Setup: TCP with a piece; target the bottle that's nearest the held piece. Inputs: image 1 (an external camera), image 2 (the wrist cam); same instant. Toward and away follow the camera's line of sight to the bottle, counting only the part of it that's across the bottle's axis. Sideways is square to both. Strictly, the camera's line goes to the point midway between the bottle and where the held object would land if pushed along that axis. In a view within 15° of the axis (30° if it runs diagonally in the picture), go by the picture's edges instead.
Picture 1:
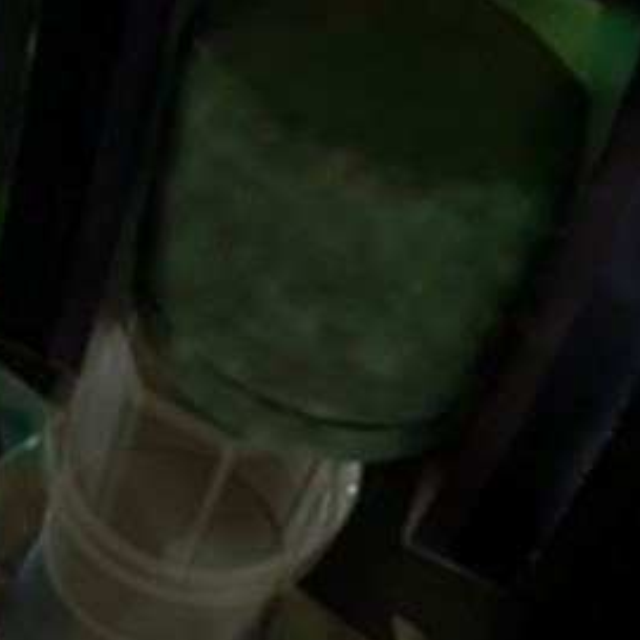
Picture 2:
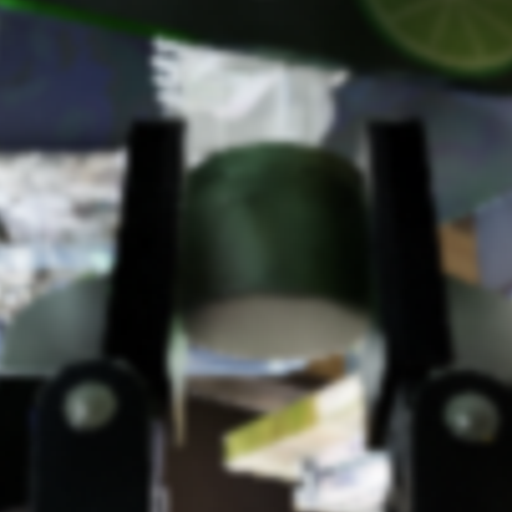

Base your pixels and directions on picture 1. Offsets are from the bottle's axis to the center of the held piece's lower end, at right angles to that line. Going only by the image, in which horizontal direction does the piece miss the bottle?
Rightward
